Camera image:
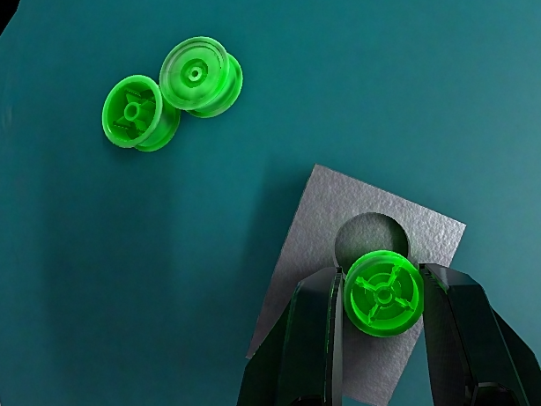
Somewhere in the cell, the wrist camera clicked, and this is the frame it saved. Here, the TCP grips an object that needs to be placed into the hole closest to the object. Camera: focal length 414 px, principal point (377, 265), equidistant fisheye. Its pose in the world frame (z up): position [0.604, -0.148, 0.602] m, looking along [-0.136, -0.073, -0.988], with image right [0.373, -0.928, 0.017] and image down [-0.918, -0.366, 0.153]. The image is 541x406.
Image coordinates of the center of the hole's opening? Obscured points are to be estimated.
(371, 251)
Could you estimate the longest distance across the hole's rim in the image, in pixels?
79 px
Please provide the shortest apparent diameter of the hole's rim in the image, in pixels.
77 px
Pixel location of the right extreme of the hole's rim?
(411, 251)
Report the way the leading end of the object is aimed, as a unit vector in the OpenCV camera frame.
[-0.04, -0.14, 0.99]
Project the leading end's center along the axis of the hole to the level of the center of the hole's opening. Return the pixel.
(382, 285)
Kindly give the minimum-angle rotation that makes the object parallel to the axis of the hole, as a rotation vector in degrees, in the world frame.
[-1, -1, 0]
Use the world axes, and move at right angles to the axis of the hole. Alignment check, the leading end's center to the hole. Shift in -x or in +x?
+x
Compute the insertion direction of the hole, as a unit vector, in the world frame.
[0.00, 0.00, -1.00]
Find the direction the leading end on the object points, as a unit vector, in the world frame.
[-0.02, 0.02, -1.00]
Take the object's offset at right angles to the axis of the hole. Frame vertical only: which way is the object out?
Toward the bottom
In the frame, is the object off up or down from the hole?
down
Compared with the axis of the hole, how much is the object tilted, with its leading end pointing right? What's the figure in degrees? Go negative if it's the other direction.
-1
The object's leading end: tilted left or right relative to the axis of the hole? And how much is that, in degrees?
left, 1 degree
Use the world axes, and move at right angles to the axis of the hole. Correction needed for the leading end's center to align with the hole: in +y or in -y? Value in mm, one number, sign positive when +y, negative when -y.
6.2
